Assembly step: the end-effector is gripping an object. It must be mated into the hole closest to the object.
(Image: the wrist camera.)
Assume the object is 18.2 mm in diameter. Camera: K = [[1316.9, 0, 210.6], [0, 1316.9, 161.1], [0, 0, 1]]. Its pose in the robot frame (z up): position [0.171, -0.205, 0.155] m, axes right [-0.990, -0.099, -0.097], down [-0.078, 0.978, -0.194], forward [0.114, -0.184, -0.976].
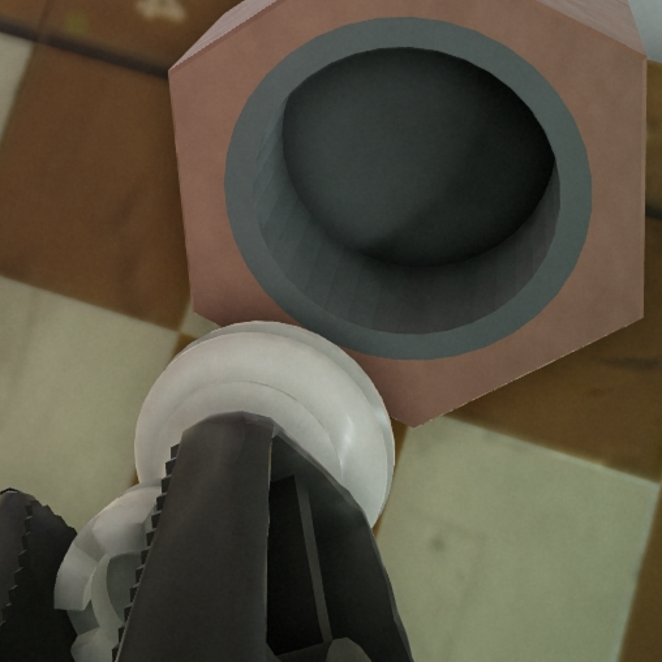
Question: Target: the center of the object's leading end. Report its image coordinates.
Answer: (271, 440)

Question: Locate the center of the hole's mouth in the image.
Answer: (402, 195)

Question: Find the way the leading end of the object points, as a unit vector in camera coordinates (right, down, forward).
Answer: [0.30, -0.15, 0.94]

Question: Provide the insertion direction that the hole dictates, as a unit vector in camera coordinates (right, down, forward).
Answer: [0.22, -0.32, 0.92]

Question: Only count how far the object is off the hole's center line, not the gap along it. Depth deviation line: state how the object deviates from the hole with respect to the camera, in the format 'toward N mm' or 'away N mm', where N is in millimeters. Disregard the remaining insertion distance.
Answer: away 16.5 mm

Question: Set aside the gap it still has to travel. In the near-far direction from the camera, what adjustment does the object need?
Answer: Move it nearer the camera.

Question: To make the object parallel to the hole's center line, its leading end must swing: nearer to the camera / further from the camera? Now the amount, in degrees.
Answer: nearer, 8°

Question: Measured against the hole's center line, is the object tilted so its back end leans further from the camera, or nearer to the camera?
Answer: nearer

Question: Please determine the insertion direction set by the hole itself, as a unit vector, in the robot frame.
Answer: [-0.09, -0.50, -0.86]
